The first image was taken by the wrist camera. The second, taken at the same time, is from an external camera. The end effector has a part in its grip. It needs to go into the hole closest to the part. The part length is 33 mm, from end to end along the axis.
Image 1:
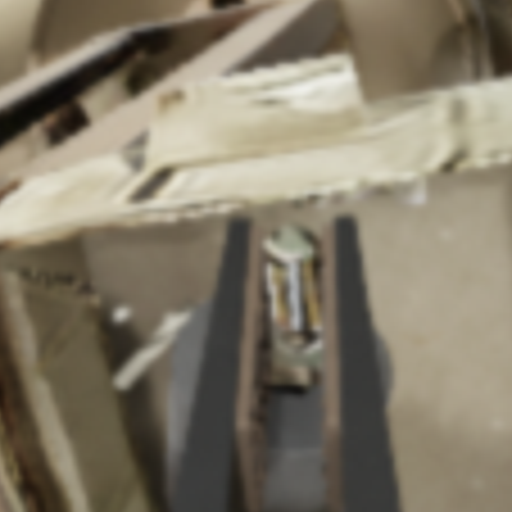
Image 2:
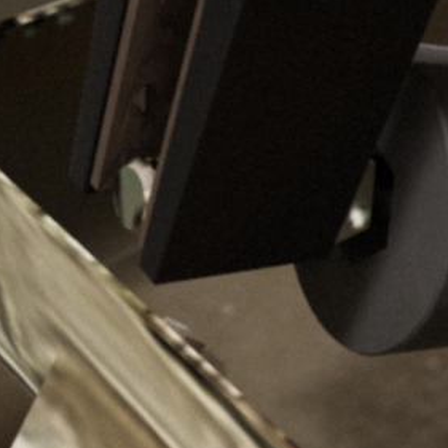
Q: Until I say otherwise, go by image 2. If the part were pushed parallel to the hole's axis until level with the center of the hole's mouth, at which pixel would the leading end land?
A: (348, 184)
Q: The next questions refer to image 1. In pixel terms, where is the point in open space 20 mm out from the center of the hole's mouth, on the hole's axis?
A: (294, 289)
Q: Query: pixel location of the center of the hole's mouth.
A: (283, 358)
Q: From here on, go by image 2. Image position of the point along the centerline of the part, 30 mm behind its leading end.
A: (154, 196)
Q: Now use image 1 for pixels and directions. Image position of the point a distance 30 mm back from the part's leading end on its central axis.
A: (292, 251)
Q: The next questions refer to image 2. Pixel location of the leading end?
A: (340, 184)
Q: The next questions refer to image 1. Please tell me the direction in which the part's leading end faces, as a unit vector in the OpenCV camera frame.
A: [0.05, 0.77, 0.64]
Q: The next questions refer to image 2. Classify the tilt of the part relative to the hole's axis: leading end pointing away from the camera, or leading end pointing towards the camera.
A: Away
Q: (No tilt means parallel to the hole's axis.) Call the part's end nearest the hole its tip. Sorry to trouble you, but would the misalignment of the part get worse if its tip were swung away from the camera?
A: Yes
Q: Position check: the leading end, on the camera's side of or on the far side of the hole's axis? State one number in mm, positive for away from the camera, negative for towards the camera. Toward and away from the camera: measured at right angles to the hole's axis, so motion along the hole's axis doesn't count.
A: 2.6
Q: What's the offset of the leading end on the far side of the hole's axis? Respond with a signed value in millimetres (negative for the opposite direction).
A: 2.6
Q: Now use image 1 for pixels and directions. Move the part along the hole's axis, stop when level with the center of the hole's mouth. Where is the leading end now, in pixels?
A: (299, 360)
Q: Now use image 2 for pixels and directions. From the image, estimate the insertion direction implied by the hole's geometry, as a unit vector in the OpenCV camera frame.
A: [0.78, -0.02, 0.62]
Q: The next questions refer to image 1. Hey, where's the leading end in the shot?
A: (300, 356)
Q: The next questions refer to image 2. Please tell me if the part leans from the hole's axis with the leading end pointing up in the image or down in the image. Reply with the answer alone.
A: Up
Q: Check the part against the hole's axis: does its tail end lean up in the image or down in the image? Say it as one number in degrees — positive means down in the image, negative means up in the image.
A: 3
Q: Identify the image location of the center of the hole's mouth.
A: (357, 198)
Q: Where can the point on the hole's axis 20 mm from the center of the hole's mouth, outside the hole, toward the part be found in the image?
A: (229, 198)
